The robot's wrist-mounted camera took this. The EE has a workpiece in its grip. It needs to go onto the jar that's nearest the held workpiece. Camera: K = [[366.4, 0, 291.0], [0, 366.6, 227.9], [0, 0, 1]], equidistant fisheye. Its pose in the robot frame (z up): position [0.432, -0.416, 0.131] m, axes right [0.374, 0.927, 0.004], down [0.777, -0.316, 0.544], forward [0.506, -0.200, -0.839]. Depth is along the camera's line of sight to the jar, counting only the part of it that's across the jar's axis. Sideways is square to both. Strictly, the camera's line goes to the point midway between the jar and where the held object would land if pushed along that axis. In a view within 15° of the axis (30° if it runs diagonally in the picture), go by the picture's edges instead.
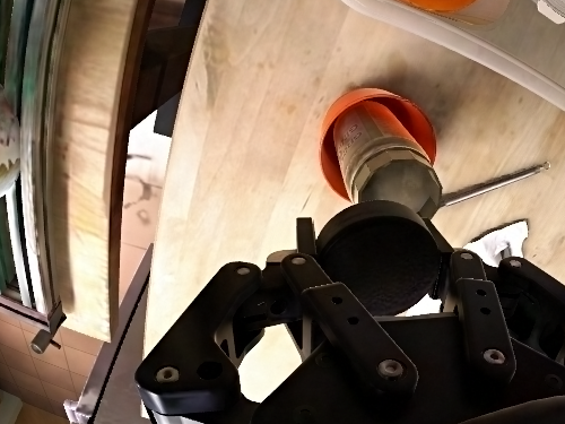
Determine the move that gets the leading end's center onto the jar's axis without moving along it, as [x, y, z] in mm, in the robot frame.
[0.2, 20.7, 0.0]
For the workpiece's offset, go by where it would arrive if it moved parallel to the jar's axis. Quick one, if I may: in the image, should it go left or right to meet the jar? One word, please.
right
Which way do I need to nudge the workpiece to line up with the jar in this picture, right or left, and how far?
Right, 20.7 mm
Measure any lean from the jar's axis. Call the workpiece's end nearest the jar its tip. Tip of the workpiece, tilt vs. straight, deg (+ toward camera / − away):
-4°
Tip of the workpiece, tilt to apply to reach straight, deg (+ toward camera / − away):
4°
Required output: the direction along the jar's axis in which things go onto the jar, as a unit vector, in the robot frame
[0.00, 0.00, -1.00]
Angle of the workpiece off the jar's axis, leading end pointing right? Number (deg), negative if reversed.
-2
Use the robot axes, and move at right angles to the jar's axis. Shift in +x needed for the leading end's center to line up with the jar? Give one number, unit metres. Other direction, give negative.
0.0002
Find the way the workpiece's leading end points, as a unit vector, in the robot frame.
[0.07, -0.02, -1.00]
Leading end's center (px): [372, 253]
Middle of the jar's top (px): [400, 199]
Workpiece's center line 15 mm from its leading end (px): [379, 275]
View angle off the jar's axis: 33 degrees
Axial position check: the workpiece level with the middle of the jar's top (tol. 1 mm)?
No
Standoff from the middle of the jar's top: 0.0317 m
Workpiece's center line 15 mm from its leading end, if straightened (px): [379, 277]
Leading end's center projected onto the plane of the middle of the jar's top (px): [360, 213]
